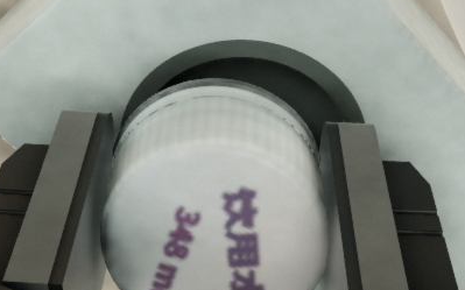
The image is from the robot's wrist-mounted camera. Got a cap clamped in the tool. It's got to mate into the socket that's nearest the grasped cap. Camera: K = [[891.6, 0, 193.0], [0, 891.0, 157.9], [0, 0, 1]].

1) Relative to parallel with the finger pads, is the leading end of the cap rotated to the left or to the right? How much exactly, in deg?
0 degrees
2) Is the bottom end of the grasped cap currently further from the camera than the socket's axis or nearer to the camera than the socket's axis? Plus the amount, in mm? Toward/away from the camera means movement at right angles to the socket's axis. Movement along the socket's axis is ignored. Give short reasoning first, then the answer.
Leading end at (215, 176), socket at (242, 149)
Gap along the axis ≈ 9.6 mm
Pushed straight in, it lands at (219, 139)
Its miss has a component of 8.2 px nearer to the camera
Scale that way ≈ 5.19 px/mm
Offset = 8.2 / 5.19 = 1.6 mm
Answer: Nearer, 1.6 mm
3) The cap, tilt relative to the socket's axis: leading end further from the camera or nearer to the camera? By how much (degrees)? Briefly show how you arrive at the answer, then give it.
If it were straight, the cap would be seen about 37° from end-on
It's seen about 28° from end-on
Its back end leans 37 - 28 = 9° nearer to the camera, so its leading end points further from the camera
Answer: Further, 9 degrees
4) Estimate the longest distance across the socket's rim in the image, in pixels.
210 px
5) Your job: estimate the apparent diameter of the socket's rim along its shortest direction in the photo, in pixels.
171 px
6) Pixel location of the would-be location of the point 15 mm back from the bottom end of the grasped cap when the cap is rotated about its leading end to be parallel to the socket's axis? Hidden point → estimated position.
(209, 242)
